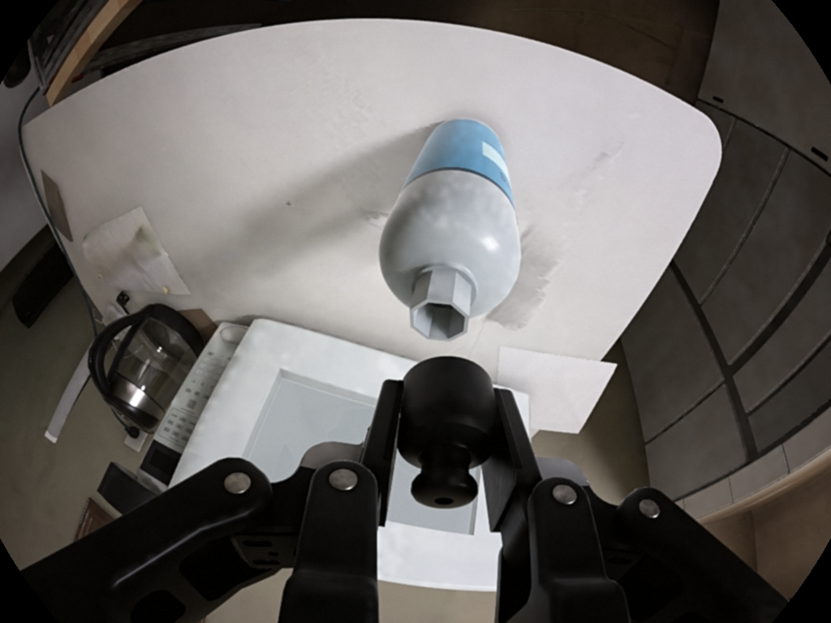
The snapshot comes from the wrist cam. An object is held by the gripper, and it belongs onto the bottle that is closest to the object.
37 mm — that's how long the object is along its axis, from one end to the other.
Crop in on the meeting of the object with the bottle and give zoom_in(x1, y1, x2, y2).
zoom_in(290, 240, 640, 590)
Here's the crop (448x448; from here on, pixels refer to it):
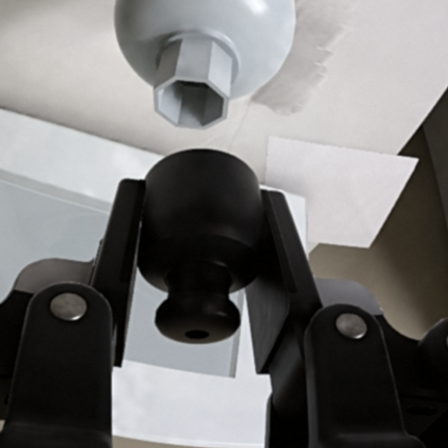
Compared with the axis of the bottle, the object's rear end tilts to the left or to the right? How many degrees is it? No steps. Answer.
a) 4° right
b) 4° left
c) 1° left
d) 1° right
a
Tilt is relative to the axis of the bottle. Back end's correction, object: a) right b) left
b
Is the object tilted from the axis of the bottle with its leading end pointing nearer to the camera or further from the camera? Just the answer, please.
further
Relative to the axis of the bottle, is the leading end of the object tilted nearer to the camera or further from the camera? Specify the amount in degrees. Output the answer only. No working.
13° further
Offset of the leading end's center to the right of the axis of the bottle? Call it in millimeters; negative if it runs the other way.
+5.8
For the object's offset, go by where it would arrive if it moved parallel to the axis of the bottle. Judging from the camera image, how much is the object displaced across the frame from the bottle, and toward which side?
5.8 mm toward the right
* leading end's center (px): [201, 189]
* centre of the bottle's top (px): [190, 104]
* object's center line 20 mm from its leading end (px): [199, 260]
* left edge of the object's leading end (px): [142, 184]
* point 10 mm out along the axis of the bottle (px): [186, 132]
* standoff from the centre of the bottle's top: 27.2 mm
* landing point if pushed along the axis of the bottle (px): [211, 105]
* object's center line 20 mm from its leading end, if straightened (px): [189, 269]
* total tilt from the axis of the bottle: 14°
